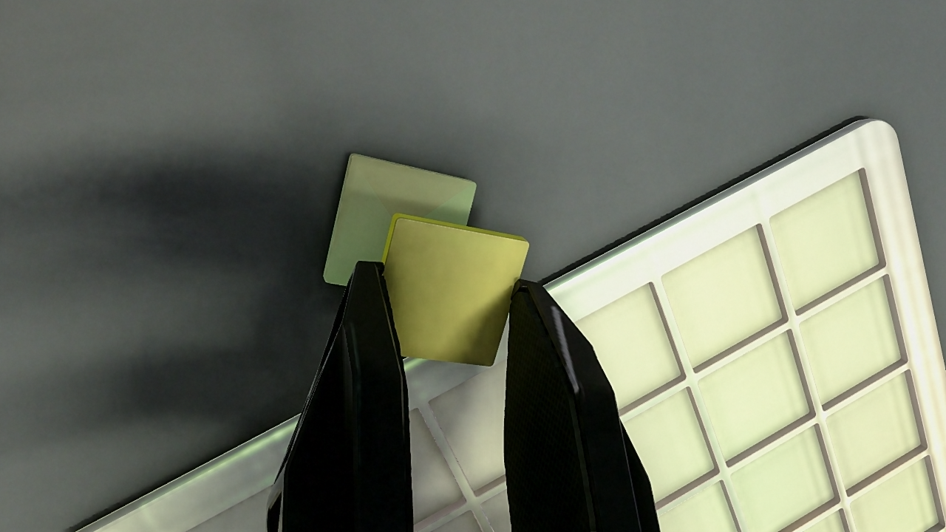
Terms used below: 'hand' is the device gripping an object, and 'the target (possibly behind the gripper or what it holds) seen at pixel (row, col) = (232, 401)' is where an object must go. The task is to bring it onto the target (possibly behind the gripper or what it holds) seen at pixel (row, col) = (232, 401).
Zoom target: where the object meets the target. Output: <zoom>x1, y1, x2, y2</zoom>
<zoom>230, 50, 620, 440</zoom>
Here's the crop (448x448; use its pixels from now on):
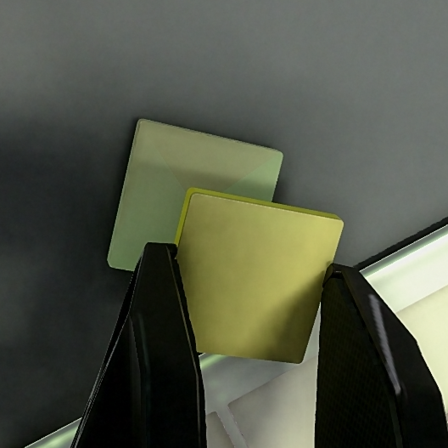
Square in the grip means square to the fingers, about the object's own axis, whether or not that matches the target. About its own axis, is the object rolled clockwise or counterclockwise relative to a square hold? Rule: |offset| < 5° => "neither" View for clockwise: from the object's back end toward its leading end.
neither
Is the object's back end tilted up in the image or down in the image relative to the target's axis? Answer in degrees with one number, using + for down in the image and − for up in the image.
5
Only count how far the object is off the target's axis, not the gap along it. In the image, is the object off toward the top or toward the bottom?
Bottom
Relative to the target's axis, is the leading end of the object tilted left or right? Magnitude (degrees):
Left, 2°
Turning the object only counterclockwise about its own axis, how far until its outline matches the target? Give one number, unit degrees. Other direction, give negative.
0
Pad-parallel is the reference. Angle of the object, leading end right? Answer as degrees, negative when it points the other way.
0
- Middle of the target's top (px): [197, 209]
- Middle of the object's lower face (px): [245, 276]
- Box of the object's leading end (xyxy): [149, 186, 338, 356]
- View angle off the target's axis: 16°
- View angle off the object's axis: 27°
